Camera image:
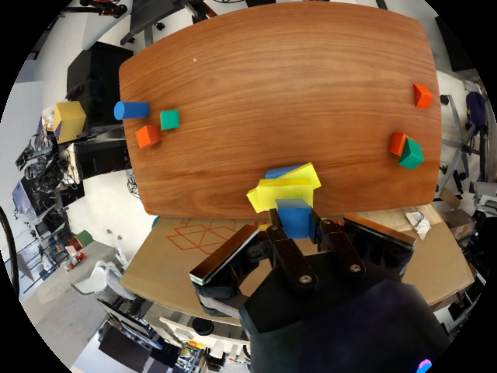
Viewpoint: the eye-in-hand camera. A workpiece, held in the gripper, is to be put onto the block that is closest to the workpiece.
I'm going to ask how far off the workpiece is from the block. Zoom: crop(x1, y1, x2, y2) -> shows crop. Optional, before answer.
crop(220, 150, 330, 260)
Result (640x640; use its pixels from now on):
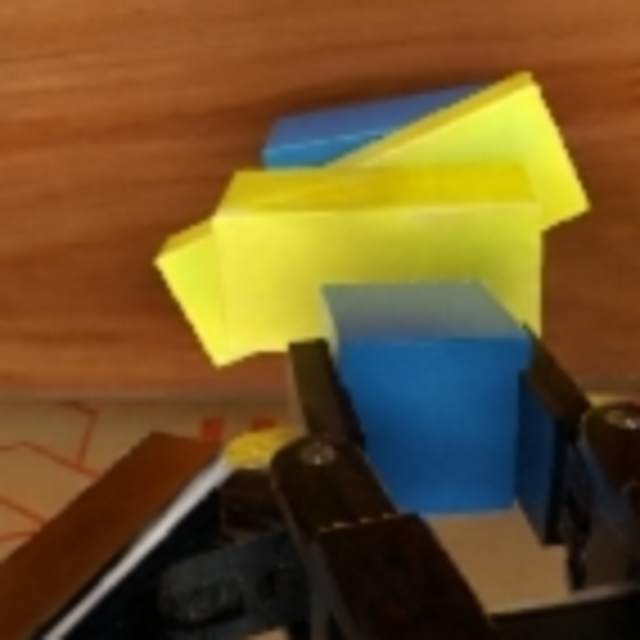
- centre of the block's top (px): (379, 284)
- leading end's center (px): (399, 361)
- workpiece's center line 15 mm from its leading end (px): (415, 395)
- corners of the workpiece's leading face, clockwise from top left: (319, 282), (483, 278), (471, 434), (315, 441)
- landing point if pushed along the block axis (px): (399, 332)
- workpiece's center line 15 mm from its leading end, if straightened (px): (397, 404)
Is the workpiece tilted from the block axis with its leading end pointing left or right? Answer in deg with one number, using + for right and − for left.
-11
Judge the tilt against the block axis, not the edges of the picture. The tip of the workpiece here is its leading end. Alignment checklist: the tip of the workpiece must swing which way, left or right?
right
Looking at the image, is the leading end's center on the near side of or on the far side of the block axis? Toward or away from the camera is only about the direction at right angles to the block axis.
far side
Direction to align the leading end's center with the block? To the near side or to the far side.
near side
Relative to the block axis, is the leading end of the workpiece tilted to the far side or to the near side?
far side
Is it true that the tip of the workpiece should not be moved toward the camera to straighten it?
No
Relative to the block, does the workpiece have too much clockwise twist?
Yes.
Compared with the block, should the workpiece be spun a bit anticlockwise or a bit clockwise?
anticlockwise
